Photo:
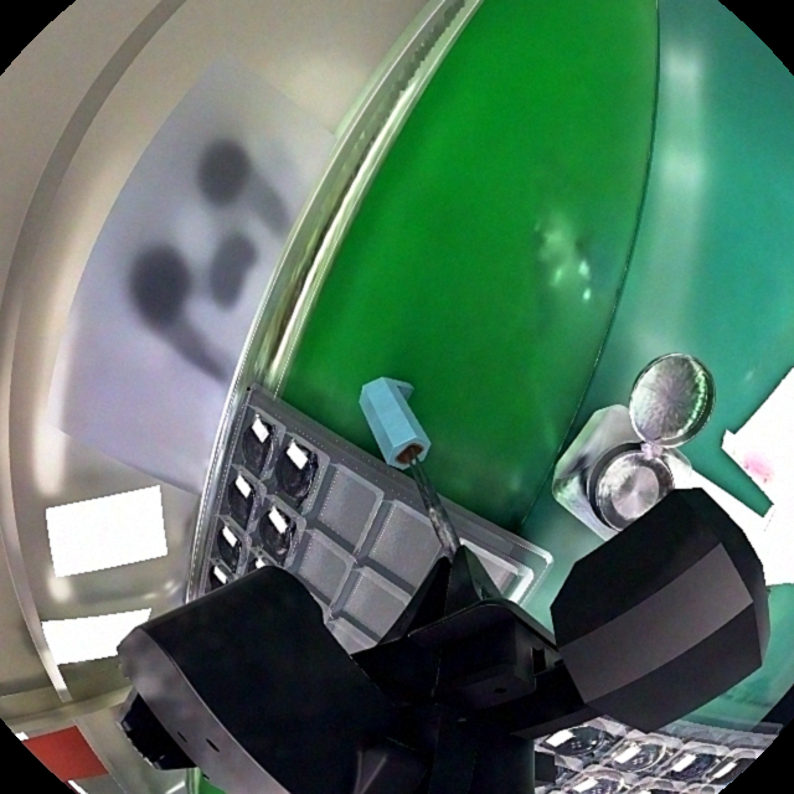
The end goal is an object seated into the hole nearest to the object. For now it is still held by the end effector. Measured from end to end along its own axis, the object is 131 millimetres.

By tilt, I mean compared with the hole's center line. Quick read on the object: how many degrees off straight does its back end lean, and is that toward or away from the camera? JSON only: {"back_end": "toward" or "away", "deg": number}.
{"back_end": "away", "deg": 5}
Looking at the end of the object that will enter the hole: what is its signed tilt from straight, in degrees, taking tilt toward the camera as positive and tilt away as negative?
5°
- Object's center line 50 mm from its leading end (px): (444, 529)
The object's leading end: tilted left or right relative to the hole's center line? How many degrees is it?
Right, 3°
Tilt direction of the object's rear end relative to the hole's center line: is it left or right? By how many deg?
Left, 3°
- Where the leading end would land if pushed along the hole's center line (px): (408, 449)
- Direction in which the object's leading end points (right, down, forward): [-0.33, -0.69, 0.65]
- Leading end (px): (409, 451)
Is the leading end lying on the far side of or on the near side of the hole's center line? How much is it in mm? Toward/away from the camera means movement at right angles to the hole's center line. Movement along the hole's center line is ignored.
Near side, 4.1 mm
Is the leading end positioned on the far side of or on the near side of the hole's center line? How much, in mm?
Near side, 4.1 mm
